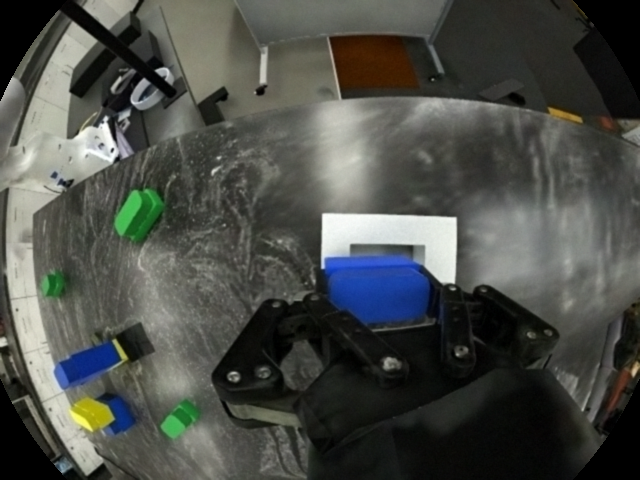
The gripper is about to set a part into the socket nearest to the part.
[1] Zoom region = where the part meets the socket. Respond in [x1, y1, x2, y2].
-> [240, 210, 440, 410]
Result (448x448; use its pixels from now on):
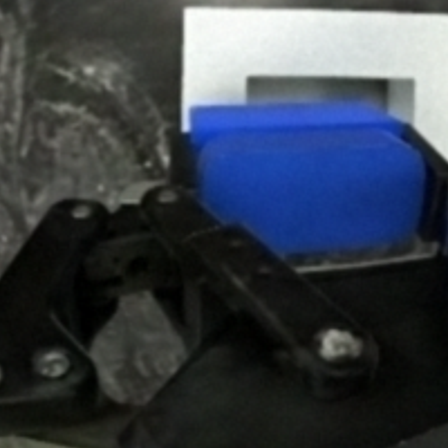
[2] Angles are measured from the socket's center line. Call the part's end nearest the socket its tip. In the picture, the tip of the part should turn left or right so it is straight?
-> right
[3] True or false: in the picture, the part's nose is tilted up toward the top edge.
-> True
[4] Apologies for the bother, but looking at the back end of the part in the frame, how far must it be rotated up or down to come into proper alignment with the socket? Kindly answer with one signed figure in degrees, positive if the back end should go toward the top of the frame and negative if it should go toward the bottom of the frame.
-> +6.6°
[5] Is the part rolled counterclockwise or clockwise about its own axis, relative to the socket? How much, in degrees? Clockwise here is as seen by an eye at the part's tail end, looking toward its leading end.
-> Counterclockwise, 2.0°
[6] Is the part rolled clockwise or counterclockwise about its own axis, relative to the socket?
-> Counterclockwise
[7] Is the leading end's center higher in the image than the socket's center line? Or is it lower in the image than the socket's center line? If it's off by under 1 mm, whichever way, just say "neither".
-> Lower
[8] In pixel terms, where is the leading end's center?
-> (278, 147)
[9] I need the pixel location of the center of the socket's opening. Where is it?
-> (332, 120)
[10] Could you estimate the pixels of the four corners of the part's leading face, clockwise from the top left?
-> (188, 105), (363, 100), (359, 183), (190, 191)
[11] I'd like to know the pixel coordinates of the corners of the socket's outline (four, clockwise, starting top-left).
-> (246, 74), (415, 77), (412, 163), (244, 163)
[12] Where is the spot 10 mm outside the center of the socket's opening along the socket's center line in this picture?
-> (337, 123)
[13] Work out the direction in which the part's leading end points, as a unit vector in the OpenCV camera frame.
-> [0.00, -0.10, 1.00]
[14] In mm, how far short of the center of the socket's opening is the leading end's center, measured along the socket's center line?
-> Unclear from nearly end-on: about 0 to 8 mm. A side view would help.
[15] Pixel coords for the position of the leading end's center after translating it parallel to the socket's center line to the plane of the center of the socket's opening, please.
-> (276, 145)
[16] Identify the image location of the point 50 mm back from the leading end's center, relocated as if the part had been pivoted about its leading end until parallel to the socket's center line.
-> (295, 171)
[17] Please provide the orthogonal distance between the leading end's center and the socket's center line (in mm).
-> 22.4 mm
